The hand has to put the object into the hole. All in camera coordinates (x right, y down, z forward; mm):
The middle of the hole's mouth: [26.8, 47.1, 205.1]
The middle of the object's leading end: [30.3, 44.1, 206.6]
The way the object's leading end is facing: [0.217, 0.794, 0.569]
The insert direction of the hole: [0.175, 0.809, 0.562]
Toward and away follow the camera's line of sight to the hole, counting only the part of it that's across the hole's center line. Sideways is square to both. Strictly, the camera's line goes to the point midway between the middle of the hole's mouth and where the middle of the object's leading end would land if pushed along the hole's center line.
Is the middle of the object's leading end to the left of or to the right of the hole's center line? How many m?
Right, 0.004 m
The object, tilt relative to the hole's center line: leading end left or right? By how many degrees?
Right, 2 degrees
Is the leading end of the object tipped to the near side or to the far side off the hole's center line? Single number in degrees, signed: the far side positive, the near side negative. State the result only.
1
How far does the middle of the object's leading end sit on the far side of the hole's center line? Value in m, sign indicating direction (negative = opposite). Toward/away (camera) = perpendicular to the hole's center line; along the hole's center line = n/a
0.003
